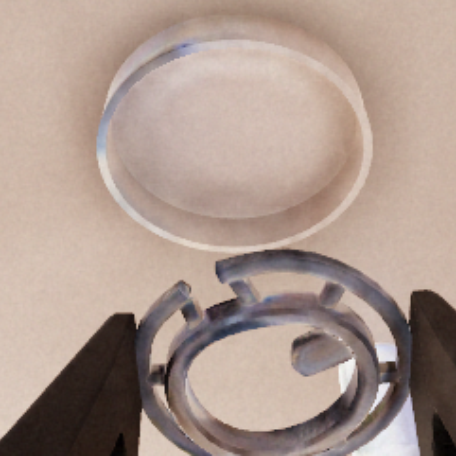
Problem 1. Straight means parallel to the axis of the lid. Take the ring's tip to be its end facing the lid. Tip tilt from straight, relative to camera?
7.8° away from the camera.

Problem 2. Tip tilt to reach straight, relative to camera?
7.8° toward the camera.

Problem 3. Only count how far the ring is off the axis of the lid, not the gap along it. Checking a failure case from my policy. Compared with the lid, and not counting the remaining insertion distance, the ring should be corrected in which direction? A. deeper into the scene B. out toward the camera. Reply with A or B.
B

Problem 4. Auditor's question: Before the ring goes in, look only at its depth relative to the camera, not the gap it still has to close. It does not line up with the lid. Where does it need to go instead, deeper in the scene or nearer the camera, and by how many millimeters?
Nearer the camera, 5.2 mm

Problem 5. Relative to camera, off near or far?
Far

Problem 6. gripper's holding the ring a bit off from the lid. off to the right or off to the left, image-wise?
to the right
